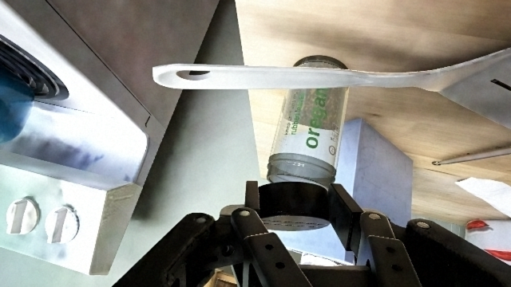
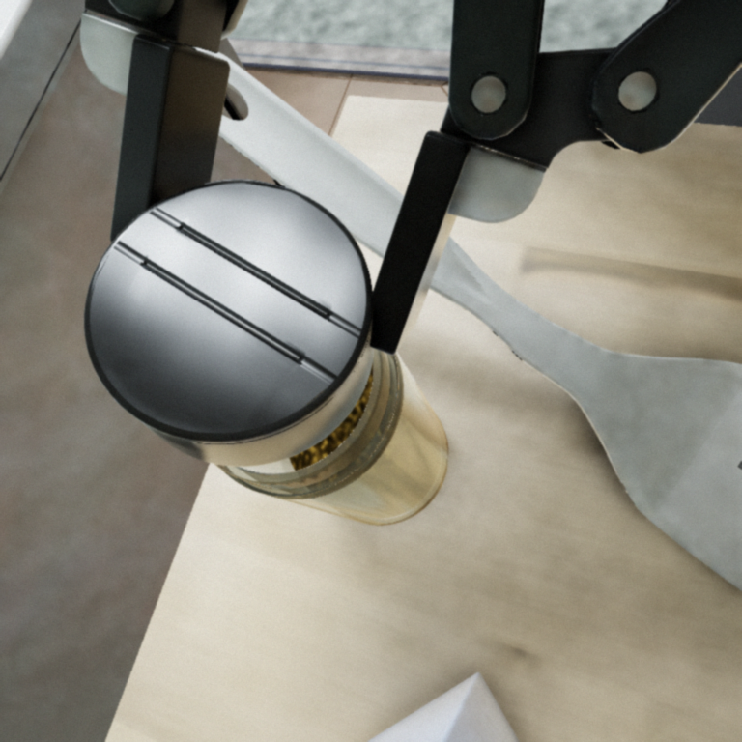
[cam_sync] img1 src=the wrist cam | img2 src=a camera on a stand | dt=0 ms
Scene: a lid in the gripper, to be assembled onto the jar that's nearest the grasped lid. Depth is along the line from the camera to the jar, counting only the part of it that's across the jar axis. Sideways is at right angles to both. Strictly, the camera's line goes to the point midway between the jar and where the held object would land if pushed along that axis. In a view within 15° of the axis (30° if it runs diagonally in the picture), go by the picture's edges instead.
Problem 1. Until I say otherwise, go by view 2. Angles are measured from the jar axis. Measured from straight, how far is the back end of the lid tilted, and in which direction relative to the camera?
10°, toward the camera
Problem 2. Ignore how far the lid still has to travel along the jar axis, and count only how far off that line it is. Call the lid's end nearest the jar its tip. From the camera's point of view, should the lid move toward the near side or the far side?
Toward the near side.
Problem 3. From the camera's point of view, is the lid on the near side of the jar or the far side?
The far side.
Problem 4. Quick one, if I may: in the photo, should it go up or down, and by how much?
Down, 2 mm
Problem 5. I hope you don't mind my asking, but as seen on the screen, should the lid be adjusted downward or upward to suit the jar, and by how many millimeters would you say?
Downward, 2 mm
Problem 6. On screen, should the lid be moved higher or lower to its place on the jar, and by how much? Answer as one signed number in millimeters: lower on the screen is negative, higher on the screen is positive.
-2 mm
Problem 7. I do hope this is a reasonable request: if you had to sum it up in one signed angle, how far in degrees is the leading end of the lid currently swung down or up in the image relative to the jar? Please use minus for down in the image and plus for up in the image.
-10°
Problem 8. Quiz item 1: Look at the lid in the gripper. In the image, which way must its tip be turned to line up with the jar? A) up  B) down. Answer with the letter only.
A
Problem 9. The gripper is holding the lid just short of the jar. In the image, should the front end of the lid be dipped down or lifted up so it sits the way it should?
up
